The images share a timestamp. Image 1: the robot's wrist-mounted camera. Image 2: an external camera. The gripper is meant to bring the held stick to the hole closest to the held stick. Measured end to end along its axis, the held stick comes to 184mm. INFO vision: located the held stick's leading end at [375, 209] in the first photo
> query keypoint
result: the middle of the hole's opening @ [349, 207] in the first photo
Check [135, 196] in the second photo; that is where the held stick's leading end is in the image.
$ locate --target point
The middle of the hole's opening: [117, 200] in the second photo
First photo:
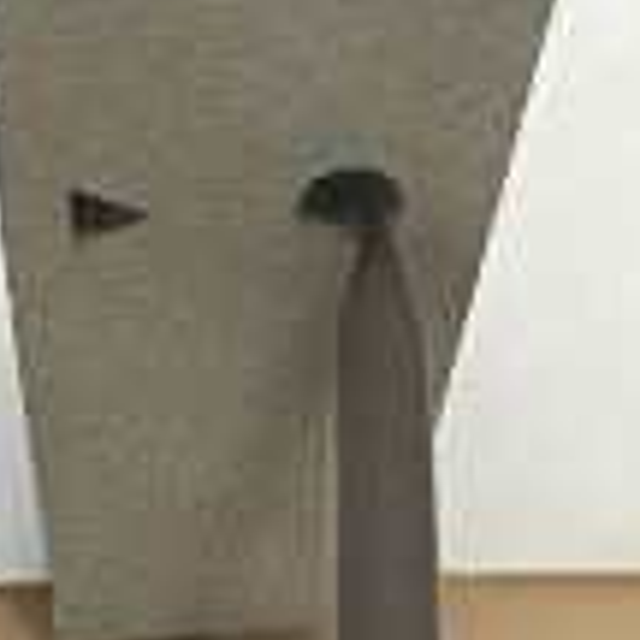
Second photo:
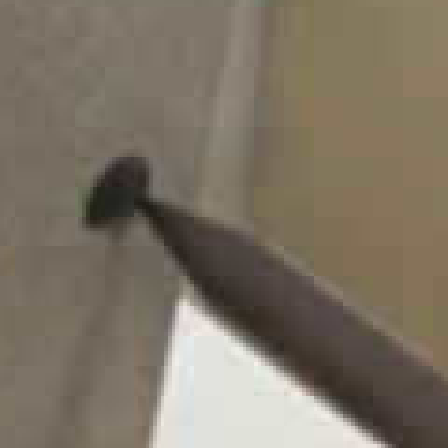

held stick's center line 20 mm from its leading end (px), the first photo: [380, 391]
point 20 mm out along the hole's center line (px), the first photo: [385, 378]
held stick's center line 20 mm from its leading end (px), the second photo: [273, 302]
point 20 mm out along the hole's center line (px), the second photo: [278, 284]
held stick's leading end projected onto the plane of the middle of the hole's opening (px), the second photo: [133, 195]
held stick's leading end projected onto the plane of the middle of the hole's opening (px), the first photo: [375, 207]
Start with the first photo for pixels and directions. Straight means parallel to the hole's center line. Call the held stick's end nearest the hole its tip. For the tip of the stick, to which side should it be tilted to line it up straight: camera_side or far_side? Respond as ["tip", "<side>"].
["tip", "far_side"]
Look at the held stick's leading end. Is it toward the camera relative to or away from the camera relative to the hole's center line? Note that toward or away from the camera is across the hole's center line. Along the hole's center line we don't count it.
away
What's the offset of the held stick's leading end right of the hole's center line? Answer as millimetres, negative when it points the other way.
2
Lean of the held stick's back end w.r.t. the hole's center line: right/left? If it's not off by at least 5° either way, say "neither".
left
